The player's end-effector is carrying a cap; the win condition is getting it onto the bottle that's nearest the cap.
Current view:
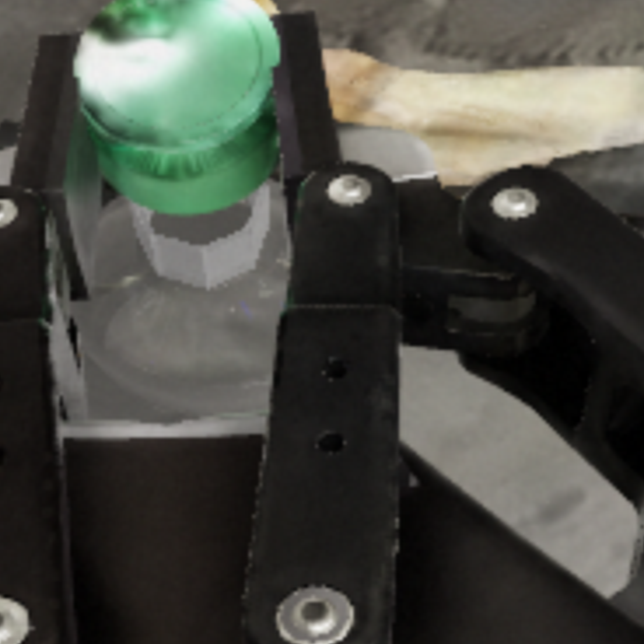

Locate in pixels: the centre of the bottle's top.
(198, 192)
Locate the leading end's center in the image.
(189, 129)
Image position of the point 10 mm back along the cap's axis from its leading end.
(182, 95)
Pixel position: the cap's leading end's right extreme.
(288, 115)
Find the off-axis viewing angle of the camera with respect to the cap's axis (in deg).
32°
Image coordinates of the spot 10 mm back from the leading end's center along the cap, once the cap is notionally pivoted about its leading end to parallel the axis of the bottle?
(186, 95)
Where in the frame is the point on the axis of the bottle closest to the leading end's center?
(188, 97)
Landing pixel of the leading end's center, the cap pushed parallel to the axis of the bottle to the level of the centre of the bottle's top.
(200, 221)
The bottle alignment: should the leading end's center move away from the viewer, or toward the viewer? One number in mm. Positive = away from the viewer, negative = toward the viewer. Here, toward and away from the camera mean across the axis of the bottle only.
6.0
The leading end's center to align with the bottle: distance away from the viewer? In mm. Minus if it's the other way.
6.0
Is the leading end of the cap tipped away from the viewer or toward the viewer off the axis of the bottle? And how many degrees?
toward, 1°
